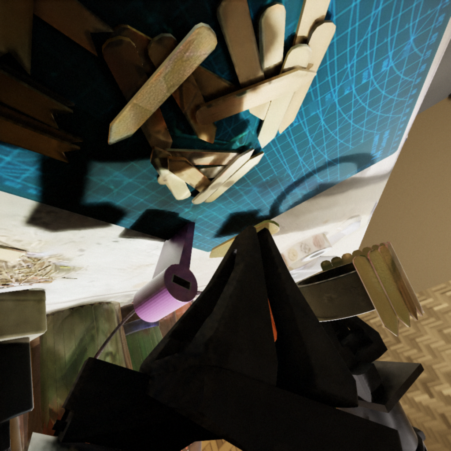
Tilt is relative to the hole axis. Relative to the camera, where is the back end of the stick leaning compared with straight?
Toward the camera
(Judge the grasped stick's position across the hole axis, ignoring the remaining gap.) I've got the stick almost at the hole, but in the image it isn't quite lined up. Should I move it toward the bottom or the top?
bottom
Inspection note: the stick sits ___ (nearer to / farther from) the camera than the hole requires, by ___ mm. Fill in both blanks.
Farther from, 3.8 mm
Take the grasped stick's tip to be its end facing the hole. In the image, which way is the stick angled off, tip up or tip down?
Tip up
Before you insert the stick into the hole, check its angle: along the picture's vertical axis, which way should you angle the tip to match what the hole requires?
Down
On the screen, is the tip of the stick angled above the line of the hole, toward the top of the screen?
Yes
